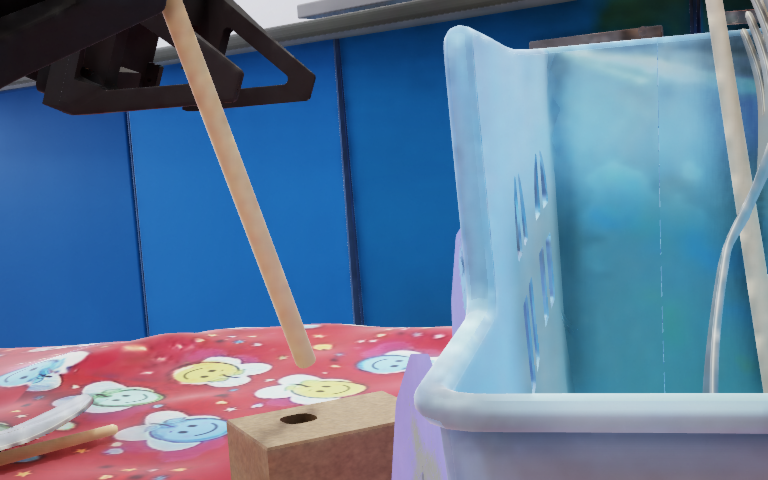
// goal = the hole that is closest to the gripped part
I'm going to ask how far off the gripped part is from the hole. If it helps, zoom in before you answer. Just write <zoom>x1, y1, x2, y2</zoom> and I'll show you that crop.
<zoom>170, 240, 410, 480</zoom>
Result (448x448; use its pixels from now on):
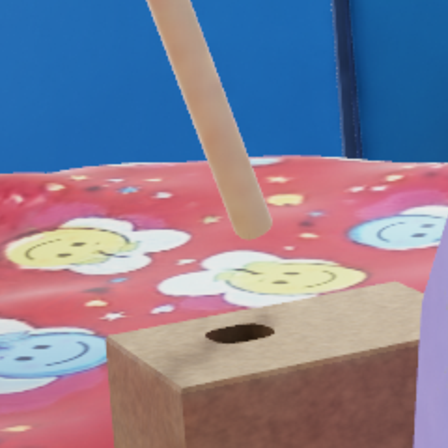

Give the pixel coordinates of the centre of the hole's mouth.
(240, 333)

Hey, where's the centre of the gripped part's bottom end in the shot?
(254, 230)

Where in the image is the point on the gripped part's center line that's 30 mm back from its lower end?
(178, 26)

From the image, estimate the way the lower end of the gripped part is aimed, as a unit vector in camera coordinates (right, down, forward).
[0.28, 0.87, 0.41]

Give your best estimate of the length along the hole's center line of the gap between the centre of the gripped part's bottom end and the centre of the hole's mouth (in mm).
11 mm

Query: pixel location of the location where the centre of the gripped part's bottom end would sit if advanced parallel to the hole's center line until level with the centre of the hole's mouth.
(261, 318)

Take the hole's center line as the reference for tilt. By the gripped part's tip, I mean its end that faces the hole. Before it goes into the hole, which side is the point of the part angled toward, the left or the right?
It's angled toward the right.

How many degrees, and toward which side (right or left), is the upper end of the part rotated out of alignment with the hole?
14° to the left

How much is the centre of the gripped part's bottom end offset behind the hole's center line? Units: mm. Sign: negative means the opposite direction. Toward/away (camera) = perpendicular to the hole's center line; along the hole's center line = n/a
6

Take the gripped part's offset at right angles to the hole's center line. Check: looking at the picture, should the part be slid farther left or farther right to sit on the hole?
Farther left

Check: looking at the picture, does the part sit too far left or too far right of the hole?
Too far right

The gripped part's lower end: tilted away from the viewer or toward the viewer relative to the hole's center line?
away

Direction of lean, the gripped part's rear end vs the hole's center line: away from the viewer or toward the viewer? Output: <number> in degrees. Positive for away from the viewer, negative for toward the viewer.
-18
